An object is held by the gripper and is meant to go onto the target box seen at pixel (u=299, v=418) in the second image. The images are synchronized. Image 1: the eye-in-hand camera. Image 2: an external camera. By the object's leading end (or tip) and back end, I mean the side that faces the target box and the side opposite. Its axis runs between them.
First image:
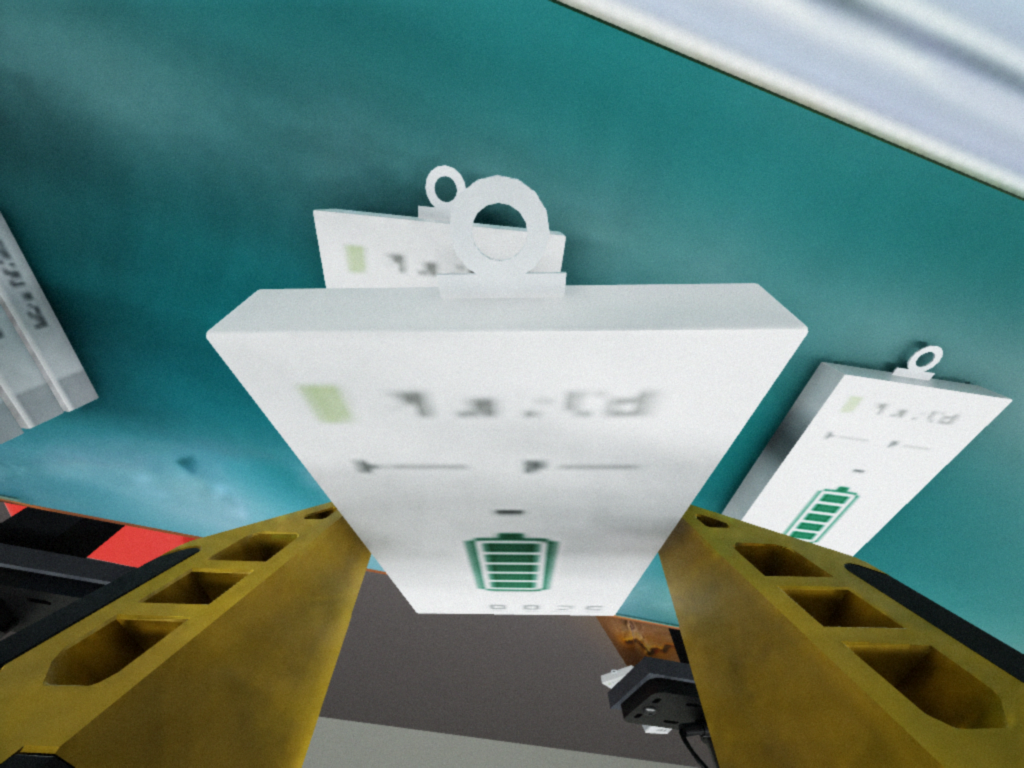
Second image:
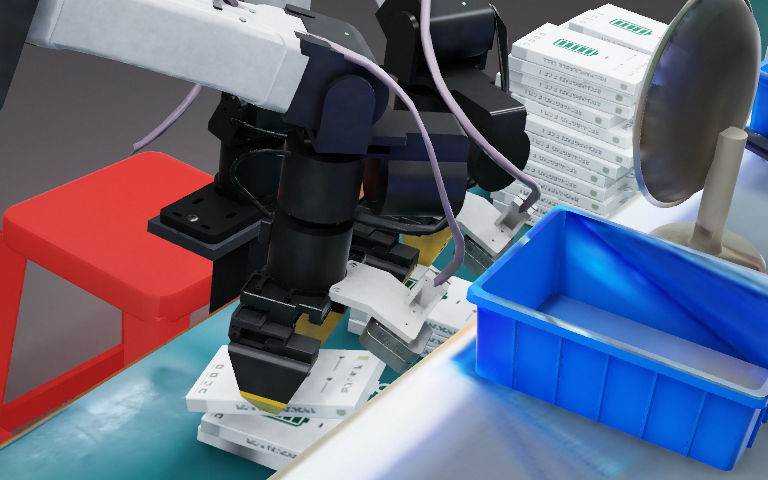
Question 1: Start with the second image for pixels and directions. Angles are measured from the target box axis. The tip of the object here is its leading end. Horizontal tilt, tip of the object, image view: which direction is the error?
Right
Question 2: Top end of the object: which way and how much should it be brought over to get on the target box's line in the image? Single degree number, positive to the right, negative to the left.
13°
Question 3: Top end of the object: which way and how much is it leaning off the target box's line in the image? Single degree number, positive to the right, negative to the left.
-13°
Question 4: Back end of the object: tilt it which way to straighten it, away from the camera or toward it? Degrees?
Toward the camera, 4°
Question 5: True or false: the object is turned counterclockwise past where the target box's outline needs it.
True
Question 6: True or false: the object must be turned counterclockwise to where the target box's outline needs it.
False
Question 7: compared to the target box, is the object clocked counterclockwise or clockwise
counterclockwise
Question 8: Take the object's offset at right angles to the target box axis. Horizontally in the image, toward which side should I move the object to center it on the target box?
The right.
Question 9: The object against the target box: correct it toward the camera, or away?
away
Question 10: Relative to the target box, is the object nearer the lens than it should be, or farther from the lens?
Nearer
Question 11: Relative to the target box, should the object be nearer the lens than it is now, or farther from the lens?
Farther
